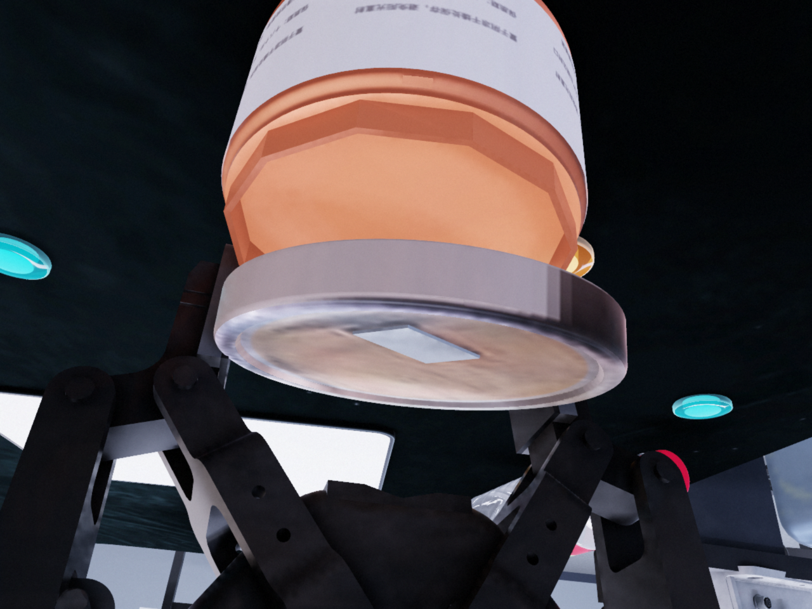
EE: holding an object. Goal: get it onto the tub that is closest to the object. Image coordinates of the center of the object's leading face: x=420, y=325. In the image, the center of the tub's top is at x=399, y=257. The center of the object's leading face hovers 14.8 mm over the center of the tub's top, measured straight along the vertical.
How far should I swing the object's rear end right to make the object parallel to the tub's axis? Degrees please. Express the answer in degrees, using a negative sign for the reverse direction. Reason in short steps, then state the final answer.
Leading end at x=420, y=325
10 mm back along its center line: x=416, y=368
If it were straight, that would be at x=417, y=366
The difference has a component of 0.5 px left
At about 4.65 px/mm, that's 0.5 / 4.65 = 0.1 mm
Its rear end leans asin(0.1 / 10) = 1° that way, so its leading end points right
Answer: 1
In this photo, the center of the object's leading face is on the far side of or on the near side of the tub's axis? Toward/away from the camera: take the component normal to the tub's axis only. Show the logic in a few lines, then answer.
Leading end at x=420, y=325, tub at x=399, y=257
Gap along the axis ≈ 14.8 mm
Pushed straight on, it lands at x=424, y=269
Its miss has a component of 10.1 px to the far side
Scale that way ≈ 2.43 px/mm
Offset = 10.1 / 2.43 = 4.2 mm
Answer: Far side
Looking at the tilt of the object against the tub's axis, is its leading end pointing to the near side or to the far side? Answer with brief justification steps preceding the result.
If it were straight, the object would be seen about 62° from end-on
It's seen about 72° from end-on
Its rear end leans 72 - 62 = 10° to the far side, so its leading end points to the near side
Answer: Near side
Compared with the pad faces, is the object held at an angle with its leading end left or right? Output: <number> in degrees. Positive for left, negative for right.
0
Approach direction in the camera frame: [0.07, -0.86, 0.50]
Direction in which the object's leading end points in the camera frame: [0.09, -0.94, 0.34]
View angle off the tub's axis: 55°
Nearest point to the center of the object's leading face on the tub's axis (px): x=393, y=313
